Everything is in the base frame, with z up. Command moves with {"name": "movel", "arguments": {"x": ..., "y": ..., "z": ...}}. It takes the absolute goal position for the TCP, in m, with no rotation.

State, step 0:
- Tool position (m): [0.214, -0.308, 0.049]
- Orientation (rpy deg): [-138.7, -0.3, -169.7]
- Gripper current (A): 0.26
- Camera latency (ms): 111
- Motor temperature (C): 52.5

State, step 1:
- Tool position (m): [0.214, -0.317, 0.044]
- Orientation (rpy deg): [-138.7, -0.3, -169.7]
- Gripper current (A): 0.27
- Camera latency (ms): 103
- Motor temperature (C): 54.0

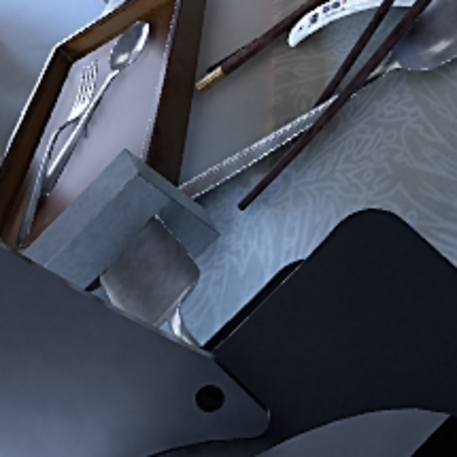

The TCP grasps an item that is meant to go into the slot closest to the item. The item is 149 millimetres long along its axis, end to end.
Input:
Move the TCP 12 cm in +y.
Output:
{"name": "movel", "arguments": {"x": 0.214, "y": -0.197, "z": 0.044}}
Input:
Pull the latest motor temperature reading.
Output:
54.0 C
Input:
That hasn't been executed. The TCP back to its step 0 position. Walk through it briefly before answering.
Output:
Now at [0.214, -0.317, 0.044]
Move by [0.000, 0.009, 0.005]
x: 0.214 + 0.000 = 0.214
y: -0.317 + 0.009 = -0.308
z: 0.044 + 0.005 = 0.049
=> {"name": "movel", "arguments": {"x": 0.214, "y": -0.308, "z": 0.049}}
